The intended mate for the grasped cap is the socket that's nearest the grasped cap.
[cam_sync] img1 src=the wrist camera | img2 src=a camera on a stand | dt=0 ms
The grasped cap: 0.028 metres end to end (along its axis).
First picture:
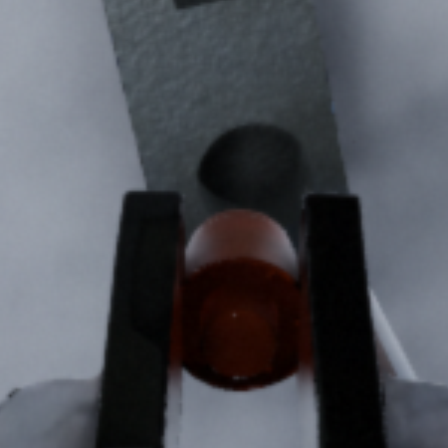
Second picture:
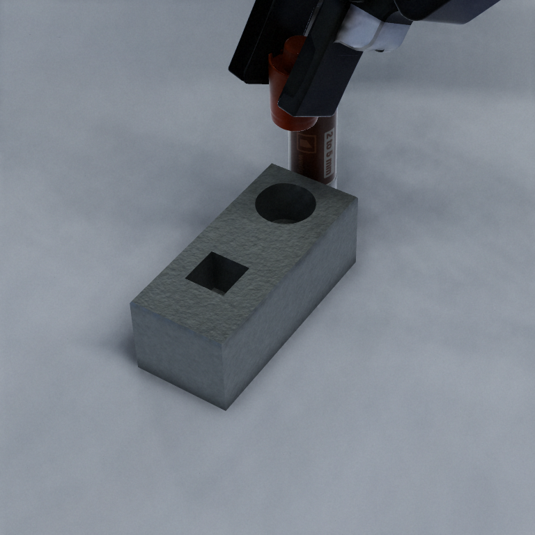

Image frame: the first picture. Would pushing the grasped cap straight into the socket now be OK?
No. Swing the grasped cap's tail end 5° right and 2° farther from the camera, pivoting on its leading end. Move the grasped cap 6.1 mm right and 4.4 mm farther from the camera. Then push it straight in.
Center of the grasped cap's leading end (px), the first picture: (239, 258)
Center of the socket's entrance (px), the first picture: (256, 180)
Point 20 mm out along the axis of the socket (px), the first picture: (270, 219)
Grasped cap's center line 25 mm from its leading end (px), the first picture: (239, 334)
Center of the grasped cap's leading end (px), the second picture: (294, 115)
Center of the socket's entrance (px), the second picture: (285, 203)
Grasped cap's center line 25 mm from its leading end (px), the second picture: (298, 52)
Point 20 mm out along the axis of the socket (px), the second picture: (284, 157)
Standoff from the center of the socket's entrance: 42.0 mm
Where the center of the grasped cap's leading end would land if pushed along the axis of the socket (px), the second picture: (295, 216)
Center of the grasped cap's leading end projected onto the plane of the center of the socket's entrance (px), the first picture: (217, 167)
